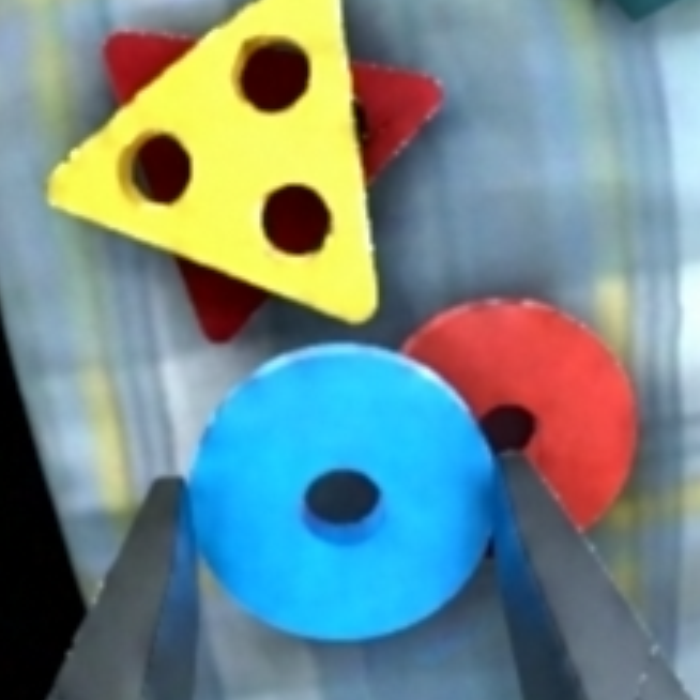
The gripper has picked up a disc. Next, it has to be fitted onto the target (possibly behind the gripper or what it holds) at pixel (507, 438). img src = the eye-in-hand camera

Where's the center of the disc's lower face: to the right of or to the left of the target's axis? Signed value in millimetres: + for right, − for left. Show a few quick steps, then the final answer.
Leading end at (341, 488), target at (507, 438)
Gap along the axis ≈ 12.2 mm
Pushed straight on, it lands at (344, 461)
Its miss has a component of 165.3 px left
Scale that way ≈ 6.15 px/mm
Offset = 165.3 / 6.15 = 26.9 mm
Answer: -26.9
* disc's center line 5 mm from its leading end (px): (342, 500)
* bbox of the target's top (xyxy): [375, 305, 636, 558]
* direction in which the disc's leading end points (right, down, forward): [-0.05, -0.28, 0.96]
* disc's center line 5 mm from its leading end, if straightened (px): (340, 500)
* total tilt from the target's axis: 4°
